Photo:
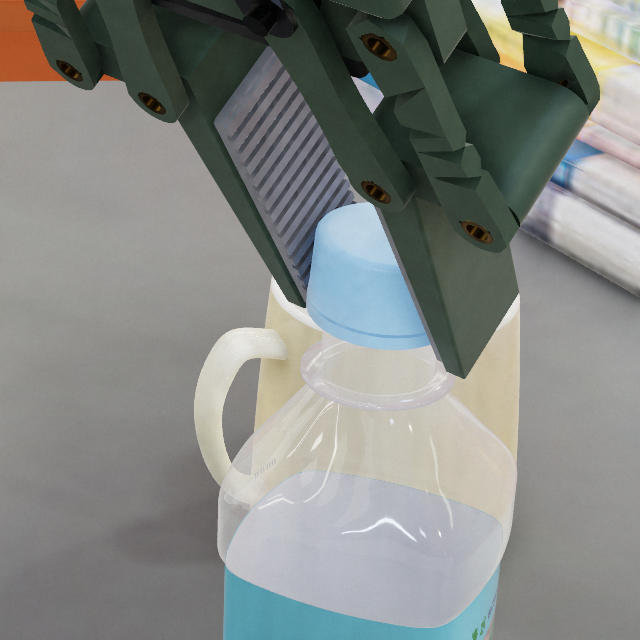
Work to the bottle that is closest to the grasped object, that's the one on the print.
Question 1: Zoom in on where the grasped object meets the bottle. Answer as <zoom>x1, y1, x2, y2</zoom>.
<zoom>240, 190, 510, 460</zoom>
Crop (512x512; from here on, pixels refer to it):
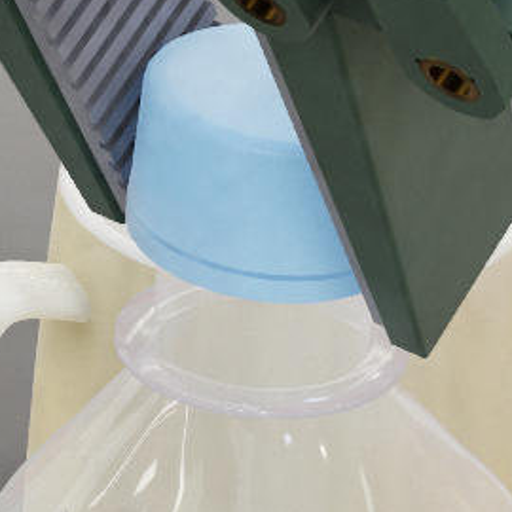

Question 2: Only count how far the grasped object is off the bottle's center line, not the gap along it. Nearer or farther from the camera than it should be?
nearer

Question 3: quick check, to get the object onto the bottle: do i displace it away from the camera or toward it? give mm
away from the camera, 1.9 mm

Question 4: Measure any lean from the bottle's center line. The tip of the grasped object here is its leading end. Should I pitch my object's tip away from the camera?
No.

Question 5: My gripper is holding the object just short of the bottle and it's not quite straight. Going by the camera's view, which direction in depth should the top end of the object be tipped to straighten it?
Away from the camera

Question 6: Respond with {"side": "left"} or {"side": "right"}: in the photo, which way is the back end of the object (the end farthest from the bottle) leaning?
{"side": "right"}

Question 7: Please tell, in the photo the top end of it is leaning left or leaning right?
right
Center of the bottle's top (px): (262, 333)
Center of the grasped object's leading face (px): (265, 232)
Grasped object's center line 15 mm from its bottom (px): (281, 113)
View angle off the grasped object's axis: 61 deg
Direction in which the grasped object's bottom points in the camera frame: [-0.10, 0.86, 0.49]
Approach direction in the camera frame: [-0.04, 0.89, 0.46]
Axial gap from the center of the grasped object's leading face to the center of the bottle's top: 13.9 mm
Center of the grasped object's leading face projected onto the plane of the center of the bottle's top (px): (258, 341)
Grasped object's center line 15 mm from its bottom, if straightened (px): (273, 110)
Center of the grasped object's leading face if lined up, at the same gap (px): (269, 224)
